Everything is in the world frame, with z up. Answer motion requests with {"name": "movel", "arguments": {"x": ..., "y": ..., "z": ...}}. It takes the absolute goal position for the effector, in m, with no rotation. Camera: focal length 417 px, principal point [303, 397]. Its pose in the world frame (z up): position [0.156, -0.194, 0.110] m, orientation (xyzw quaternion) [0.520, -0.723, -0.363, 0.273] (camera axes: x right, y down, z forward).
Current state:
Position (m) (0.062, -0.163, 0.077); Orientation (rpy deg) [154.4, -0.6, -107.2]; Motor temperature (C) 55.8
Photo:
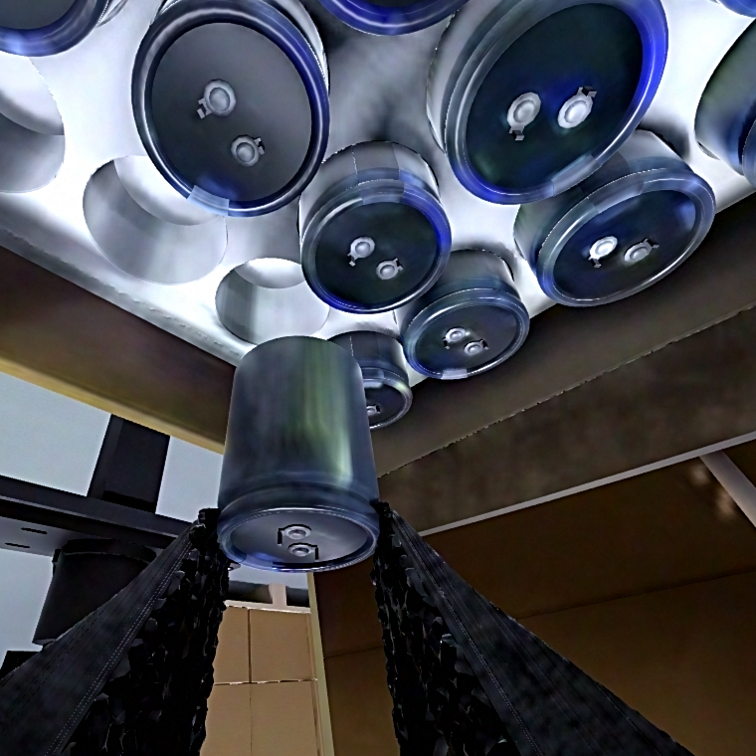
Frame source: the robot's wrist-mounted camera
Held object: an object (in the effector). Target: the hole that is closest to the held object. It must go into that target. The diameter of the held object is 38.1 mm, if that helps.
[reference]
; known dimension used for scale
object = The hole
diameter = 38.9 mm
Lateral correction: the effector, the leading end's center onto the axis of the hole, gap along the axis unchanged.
{"name": "movel", "arguments": {"x": 0.065, "y": -0.155, "z": 0.077}}
